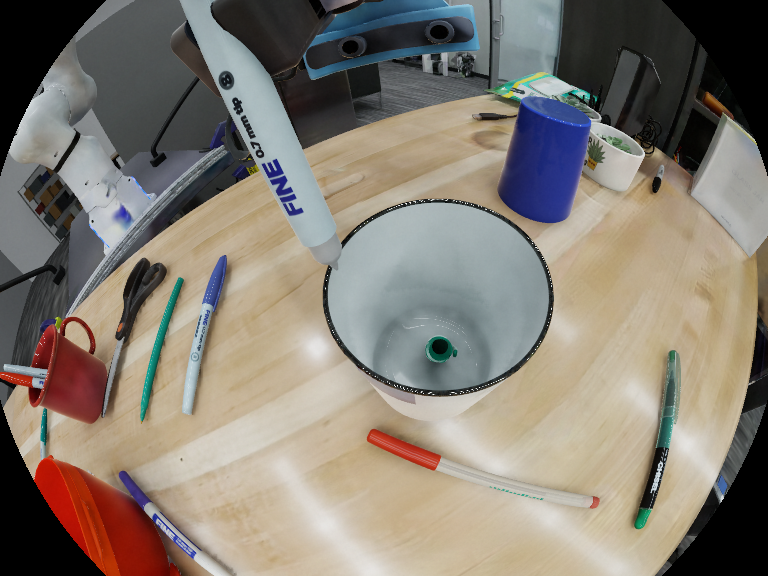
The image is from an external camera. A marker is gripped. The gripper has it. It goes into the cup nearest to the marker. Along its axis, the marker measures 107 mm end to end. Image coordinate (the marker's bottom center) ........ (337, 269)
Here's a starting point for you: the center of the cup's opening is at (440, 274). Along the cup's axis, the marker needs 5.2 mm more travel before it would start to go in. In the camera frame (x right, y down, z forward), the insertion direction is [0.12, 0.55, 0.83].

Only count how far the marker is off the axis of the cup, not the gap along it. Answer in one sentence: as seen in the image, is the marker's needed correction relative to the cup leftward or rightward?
Its needed correction is rightward.
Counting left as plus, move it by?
-30 mm
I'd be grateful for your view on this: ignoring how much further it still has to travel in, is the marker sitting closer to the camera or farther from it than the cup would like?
farther
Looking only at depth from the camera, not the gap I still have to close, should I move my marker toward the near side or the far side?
Toward the near side.
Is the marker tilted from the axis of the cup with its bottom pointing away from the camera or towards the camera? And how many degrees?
Towards, 5.7°
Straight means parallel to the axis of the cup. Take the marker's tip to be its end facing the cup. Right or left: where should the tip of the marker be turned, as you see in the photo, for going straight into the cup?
left
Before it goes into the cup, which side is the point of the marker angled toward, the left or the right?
It's angled toward the right.
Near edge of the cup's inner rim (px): (472, 388)
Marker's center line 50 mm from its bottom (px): (256, 110)
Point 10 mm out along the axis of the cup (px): (441, 252)
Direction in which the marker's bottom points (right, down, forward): [0.23, 0.61, 0.76]
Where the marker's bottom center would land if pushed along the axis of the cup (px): (341, 279)
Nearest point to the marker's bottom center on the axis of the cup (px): (441, 263)
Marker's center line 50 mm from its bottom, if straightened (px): (273, 107)
